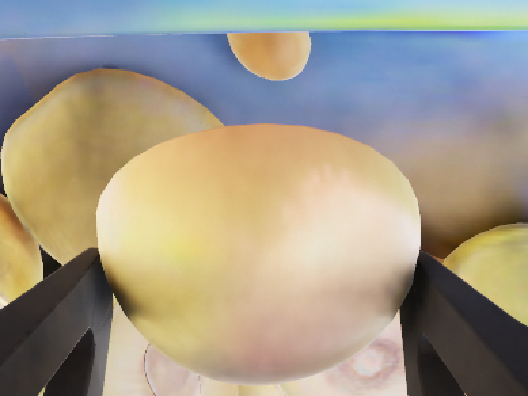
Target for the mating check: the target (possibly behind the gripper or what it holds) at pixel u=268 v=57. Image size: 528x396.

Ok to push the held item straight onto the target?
No. Swing the held item's back end 5° closer to the camera, pivoting on its leading end. Move the held item 3.9 mm closer to the camera. Then push it straight on.
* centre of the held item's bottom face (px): [260, 233]
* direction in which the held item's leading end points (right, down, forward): [0.02, -0.68, 0.73]
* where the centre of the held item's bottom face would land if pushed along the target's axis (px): [260, 71]
